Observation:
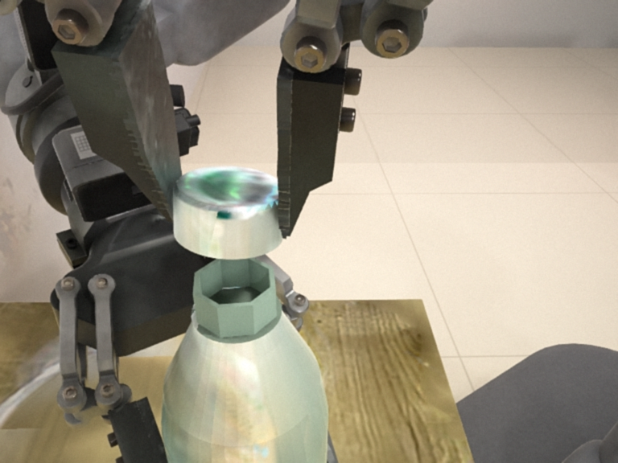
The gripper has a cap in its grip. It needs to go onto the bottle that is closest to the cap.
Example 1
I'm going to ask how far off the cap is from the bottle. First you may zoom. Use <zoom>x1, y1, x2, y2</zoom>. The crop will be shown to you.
<zoom>150, 180, 330, 360</zoom>
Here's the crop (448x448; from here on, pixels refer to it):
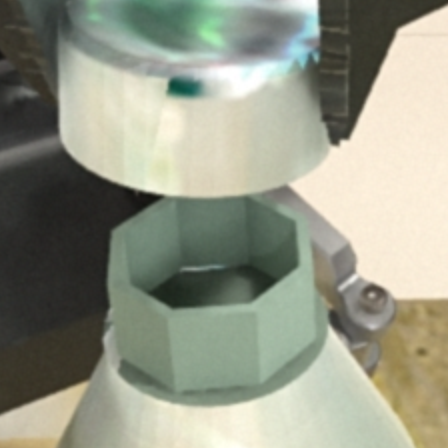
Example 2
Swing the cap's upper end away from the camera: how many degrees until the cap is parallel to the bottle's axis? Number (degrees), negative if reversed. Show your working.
Leading end at (198, 132)
10 mm back along its center line: (201, 50)
If it were straight, that would be at (192, 55)
The difference has a component of 4.8 px farther from the camera
At about 4.68 px/mm, that's 4.8 / 4.68 = 1.0 mm
Its upper end leans asin(1.0 / 10) = 6° that way, so its leading end points closer to the camera
Final answer: -6
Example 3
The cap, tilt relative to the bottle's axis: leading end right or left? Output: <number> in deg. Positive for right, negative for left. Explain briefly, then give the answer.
Leading end at (198, 132)
10 mm back along its center line: (201, 50)
If it were straight, that would be at (192, 55)
The difference has a component of 10.2 px right
At about 9.39 px/mm, that's 10.2 / 9.39 = 1.1 mm
Its upper end leans asin(1.1 / 10) = 6° that way, so its leading end points left
Final answer: -6
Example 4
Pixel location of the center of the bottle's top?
(210, 248)
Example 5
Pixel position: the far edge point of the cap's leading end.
(192, 74)
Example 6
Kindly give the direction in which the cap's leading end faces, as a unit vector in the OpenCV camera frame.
[-0.10, 0.89, 0.45]
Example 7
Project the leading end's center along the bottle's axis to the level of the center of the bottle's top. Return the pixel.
(207, 245)
